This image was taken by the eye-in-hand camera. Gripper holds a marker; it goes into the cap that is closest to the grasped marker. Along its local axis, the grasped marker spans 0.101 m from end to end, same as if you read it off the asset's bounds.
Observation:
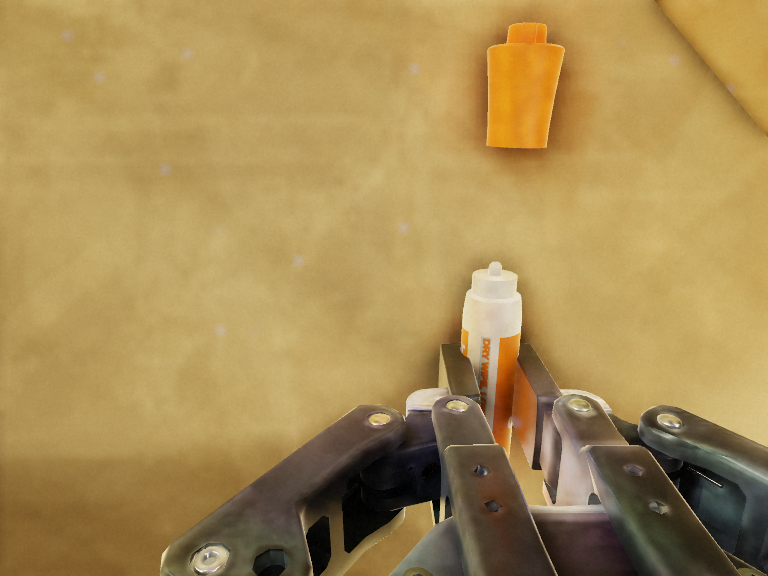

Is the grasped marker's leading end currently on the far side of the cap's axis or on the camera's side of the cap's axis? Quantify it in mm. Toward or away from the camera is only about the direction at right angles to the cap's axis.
Can't tell exactly from this view: somewhere between 7 mm to the camera's side and 12 mm to the far side. I'd look again from closer, or from another side.

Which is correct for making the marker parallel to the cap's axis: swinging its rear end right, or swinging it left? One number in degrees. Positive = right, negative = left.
-1

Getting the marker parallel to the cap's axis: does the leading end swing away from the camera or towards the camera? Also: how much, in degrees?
Towards, 1 deg
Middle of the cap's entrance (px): (516, 146)
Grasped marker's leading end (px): (495, 261)
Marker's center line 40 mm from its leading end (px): (486, 386)
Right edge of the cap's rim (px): (543, 147)
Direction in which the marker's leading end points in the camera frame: [0.01, -0.95, -0.31]
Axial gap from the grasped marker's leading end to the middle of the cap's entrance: 32 mm
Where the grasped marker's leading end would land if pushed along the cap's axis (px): (506, 145)
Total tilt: 1 deg
